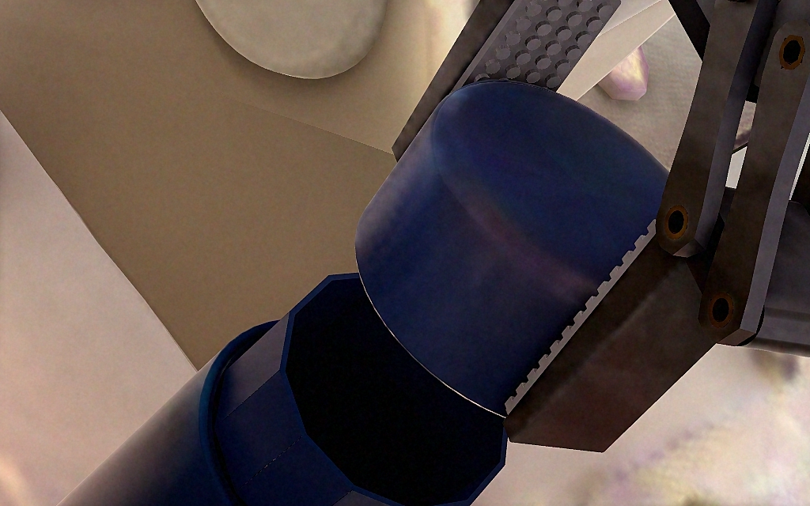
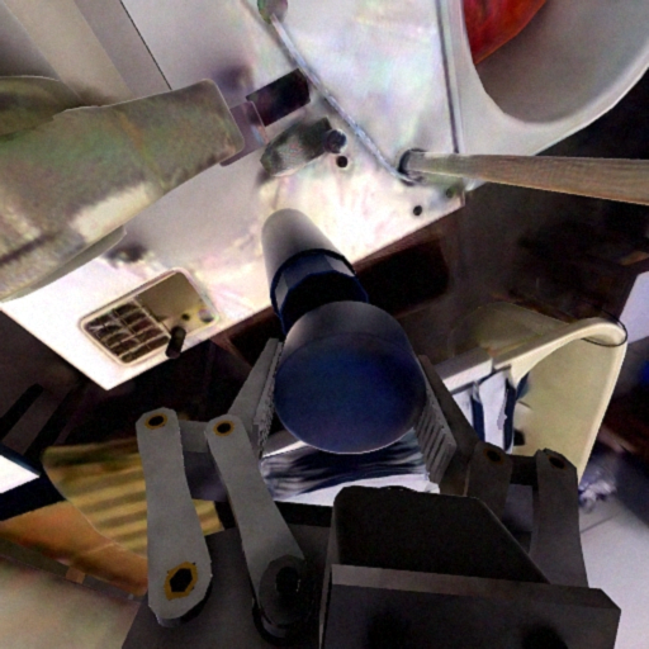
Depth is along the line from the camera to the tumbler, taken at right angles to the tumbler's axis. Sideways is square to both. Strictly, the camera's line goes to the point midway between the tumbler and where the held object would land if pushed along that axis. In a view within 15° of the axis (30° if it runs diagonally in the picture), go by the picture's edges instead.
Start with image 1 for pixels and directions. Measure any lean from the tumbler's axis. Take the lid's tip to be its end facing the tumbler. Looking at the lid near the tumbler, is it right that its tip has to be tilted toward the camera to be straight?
No
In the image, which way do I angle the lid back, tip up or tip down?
Tip up
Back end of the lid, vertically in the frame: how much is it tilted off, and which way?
11°, up
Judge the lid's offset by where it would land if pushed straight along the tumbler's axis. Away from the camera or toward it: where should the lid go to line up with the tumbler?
Away from it
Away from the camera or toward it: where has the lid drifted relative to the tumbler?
Toward it
